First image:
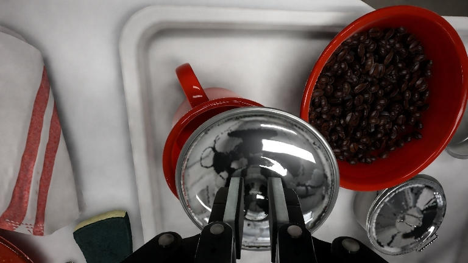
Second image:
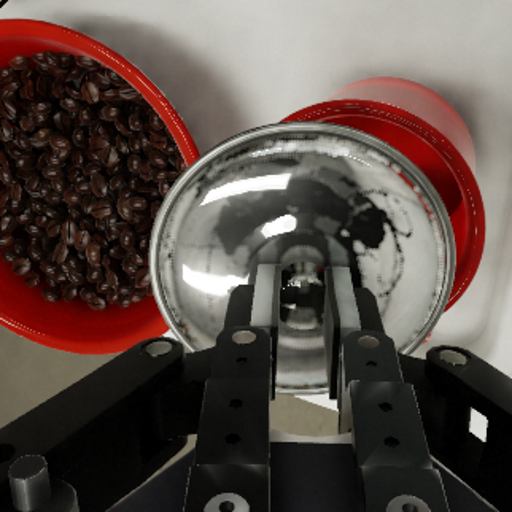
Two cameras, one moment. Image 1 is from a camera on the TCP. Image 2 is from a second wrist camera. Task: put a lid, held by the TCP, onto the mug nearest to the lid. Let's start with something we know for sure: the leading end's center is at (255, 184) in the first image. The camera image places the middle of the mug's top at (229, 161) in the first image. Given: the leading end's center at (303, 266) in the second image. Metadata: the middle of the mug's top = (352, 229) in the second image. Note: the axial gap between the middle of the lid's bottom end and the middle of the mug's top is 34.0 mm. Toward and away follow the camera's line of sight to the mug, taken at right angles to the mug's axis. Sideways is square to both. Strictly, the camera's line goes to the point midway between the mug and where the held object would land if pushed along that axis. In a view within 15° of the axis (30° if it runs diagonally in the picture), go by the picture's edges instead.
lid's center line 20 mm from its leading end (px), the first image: (255, 203)
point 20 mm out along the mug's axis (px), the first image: (235, 174)
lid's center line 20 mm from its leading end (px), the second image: (303, 299)
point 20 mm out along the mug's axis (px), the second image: (340, 253)
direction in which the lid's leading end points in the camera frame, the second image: [-0.01, -0.35, 0.94]
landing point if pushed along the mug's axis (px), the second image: (328, 224)
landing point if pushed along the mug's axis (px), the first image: (241, 160)
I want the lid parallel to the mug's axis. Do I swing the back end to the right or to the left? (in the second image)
left
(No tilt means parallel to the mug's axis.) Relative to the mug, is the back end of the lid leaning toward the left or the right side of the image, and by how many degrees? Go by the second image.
Toward the right side, 15 degrees
